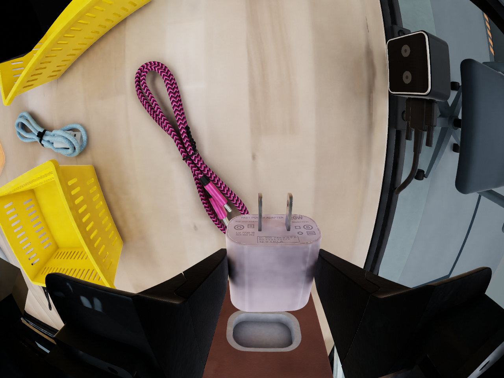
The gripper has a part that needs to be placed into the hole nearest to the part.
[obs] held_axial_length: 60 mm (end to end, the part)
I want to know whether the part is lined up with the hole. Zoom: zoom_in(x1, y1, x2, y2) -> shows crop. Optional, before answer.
zoom_in(140, 118, 400, 378)
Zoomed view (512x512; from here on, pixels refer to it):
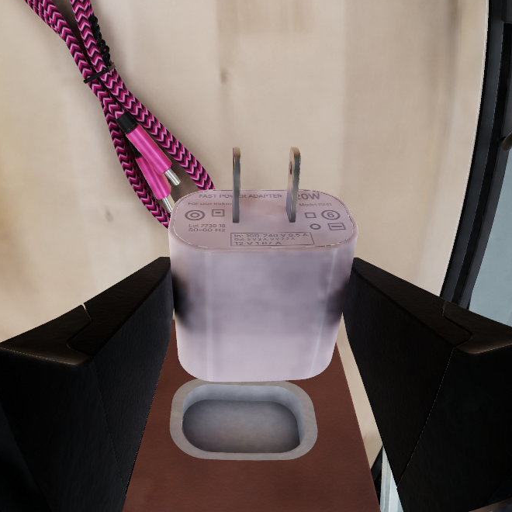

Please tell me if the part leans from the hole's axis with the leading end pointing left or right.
Right

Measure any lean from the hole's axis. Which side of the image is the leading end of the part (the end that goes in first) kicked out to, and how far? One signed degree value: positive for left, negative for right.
-5°

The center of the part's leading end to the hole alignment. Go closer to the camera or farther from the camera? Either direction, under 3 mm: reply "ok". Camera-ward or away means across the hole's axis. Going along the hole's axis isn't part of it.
Farther
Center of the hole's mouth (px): [244, 417]
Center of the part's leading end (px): [255, 344]
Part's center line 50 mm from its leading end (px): [264, 188]
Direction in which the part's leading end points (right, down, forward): [0.00, 0.94, 0.34]
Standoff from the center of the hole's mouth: 57.3 mm
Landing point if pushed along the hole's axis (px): [234, 441]
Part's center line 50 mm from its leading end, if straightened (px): [282, 189]
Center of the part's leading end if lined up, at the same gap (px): [266, 317]
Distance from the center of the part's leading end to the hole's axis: 12.4 mm
